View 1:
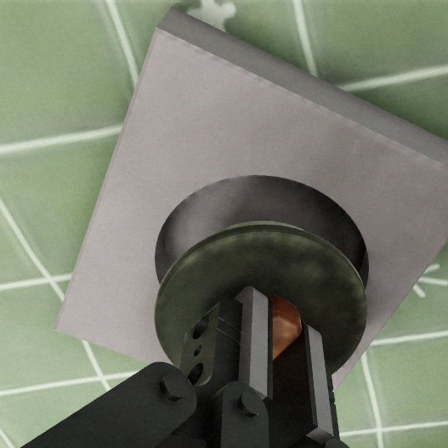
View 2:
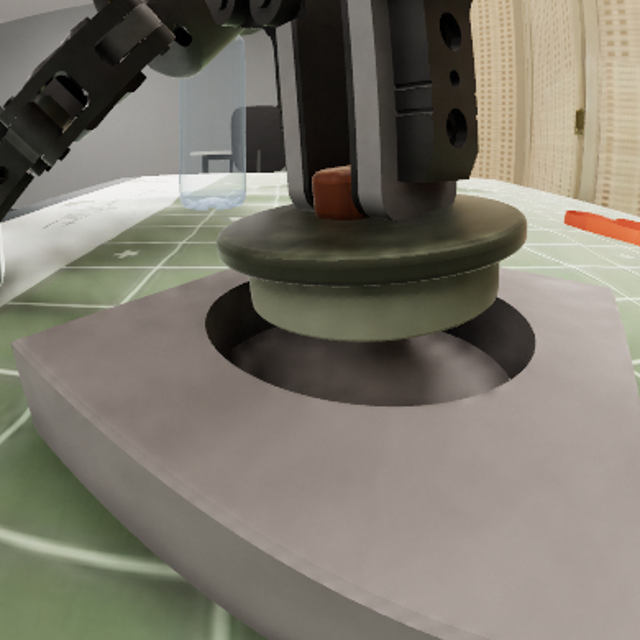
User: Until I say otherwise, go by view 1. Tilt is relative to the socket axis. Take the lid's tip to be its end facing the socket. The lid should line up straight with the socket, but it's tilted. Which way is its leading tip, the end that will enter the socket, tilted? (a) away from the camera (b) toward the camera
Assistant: a
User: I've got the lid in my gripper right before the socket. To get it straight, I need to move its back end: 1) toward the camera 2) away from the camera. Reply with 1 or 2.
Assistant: 2
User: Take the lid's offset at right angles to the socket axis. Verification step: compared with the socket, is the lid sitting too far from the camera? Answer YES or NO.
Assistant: YES
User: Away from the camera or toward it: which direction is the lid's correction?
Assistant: Toward the camera.
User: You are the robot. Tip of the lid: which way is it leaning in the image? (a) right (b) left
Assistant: b
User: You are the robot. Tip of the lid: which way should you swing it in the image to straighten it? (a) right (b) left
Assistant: a
